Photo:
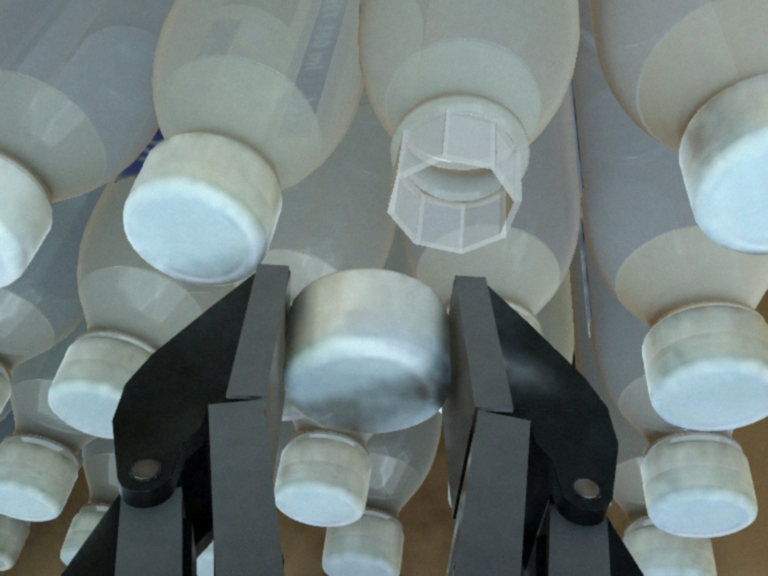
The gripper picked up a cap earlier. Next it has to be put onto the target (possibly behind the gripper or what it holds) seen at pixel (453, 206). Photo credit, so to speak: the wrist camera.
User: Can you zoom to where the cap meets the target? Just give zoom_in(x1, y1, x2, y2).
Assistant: zoom_in(230, 70, 620, 460)
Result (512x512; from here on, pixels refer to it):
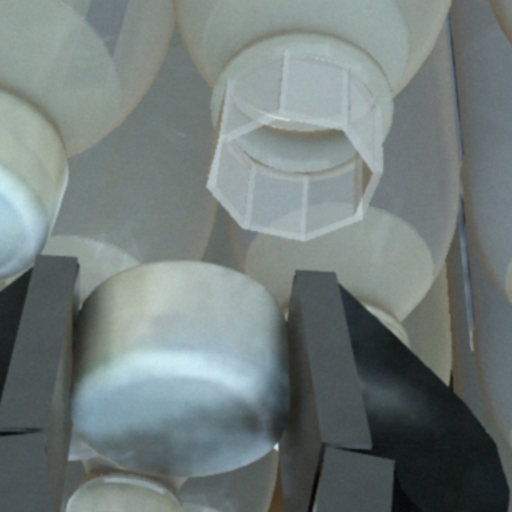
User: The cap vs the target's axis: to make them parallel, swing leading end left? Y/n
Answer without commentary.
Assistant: No
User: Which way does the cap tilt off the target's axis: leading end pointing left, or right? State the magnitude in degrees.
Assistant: 5.5 deg left
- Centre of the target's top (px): [293, 179]
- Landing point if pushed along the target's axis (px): [195, 246]
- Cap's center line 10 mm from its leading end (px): [180, 381]
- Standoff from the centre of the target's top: 18 mm
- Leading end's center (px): [182, 328]
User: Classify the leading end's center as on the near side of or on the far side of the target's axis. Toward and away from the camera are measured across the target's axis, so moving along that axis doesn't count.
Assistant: Far side
